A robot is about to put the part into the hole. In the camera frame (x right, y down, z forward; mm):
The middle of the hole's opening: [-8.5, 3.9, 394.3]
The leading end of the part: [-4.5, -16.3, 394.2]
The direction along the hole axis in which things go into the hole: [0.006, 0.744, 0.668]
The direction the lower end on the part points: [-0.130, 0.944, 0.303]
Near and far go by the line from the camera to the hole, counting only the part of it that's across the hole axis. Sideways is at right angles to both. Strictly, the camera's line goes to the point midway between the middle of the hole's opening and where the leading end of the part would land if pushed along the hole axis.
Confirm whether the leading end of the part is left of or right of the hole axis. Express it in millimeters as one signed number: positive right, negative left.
4

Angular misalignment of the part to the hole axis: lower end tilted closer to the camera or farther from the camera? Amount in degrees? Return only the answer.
closer, 24°

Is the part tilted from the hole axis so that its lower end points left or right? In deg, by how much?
left, 8°

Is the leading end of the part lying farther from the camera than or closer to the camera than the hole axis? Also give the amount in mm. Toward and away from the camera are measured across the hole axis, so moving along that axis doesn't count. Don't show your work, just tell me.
farther, 13 mm
